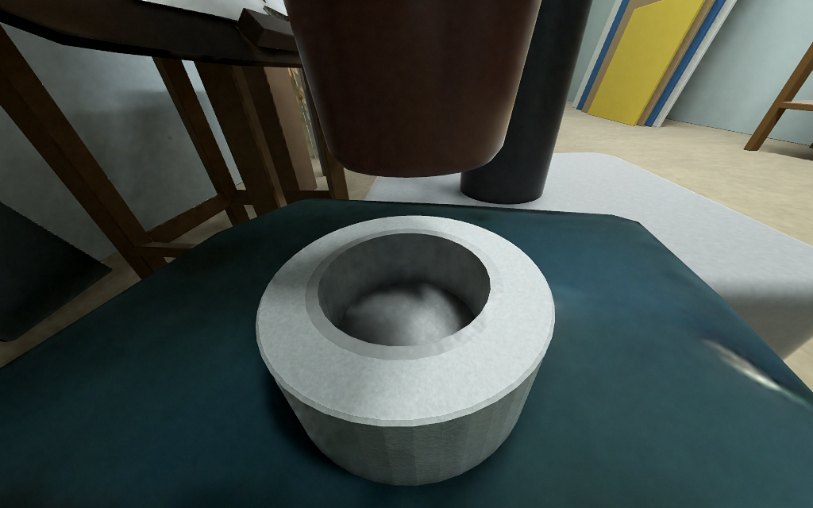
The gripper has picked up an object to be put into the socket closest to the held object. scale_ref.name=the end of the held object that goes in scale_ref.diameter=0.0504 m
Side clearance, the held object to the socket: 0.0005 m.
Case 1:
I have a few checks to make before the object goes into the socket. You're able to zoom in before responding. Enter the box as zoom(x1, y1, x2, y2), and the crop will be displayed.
zoom(130, 0, 600, 470)
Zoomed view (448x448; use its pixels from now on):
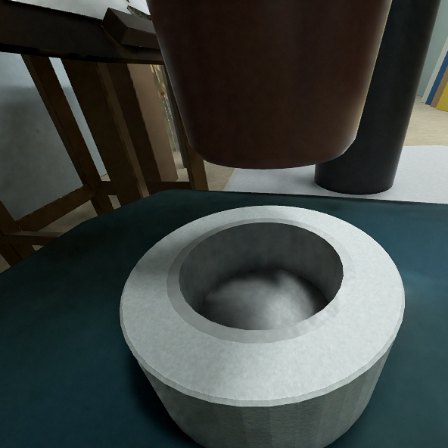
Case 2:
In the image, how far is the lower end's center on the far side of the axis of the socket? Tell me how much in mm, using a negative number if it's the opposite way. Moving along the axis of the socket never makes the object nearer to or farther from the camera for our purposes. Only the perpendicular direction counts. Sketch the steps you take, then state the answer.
Lower end at (271, 146), socket at (260, 261)
Gap along the axis ≈ 32.5 mm
Pushed straight in, it lands at (273, 238)
Its miss has a component of 22.3 px further from the camera
Scale that way ≈ 1.7 px/mm
Offset = 22.3 / 1.7 = 13.1 mm
Answer: 13.1
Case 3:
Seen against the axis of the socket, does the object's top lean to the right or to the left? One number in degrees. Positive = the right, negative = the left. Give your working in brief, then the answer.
Lower end at (271, 146)
20 mm back along its center line: (269, 62)
If it were straight, that would be at (268, 62)
The difference has a component of 0.8 px to the right
At about 4.03 px/mm, that's 0.8 / 4.03 = 0.2 mm
Its top leans asin(0.2 / 20) = 1° that way, so its lower end points to the left
Answer: 1
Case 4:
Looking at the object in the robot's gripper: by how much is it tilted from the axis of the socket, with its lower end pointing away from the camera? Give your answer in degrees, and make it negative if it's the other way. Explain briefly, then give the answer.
If it were straight, the object would be seen about 77° from end-on
It's seen about 77° from end-on
Its top leans 77 - 77 = 0°
Answer: 0
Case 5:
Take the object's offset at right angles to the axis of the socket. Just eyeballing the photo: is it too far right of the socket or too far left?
It's too far right.
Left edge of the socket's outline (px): (181, 265)
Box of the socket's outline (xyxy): [179, 222, 342, 330]
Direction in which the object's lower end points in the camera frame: [0.04, 0.83, 0.56]
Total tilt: 1 degree
